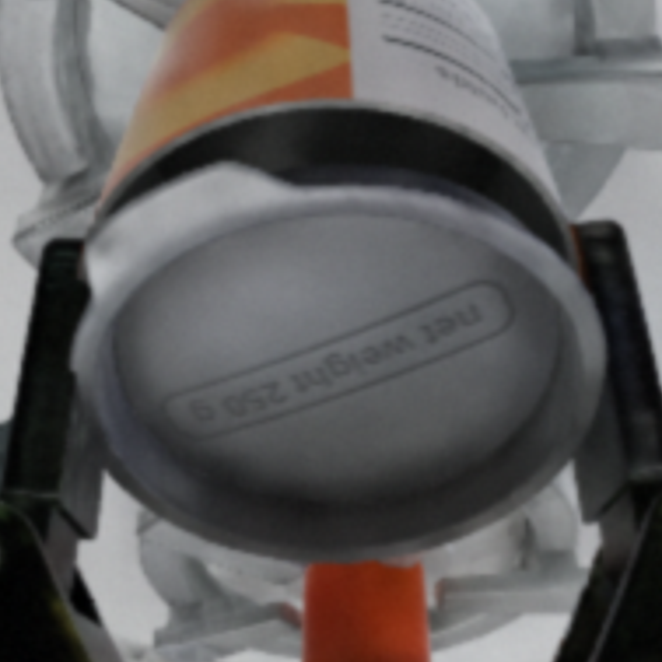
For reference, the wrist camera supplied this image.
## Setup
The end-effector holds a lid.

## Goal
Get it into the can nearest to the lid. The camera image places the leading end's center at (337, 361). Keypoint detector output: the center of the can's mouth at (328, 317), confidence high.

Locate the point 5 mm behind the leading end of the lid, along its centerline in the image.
(338, 387)

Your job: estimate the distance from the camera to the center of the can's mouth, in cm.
12.1 cm

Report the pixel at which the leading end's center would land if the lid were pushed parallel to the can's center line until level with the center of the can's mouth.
(337, 351)

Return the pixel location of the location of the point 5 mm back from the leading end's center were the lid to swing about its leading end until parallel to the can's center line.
(337, 388)

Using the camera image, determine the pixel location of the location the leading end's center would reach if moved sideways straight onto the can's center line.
(328, 326)

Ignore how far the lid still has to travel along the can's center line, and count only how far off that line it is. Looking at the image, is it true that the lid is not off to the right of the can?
No

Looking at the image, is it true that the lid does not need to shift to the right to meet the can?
Yes

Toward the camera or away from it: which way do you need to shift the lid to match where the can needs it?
Toward

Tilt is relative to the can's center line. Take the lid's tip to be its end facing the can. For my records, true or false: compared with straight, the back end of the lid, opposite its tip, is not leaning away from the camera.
True

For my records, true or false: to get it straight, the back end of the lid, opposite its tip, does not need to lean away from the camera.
False
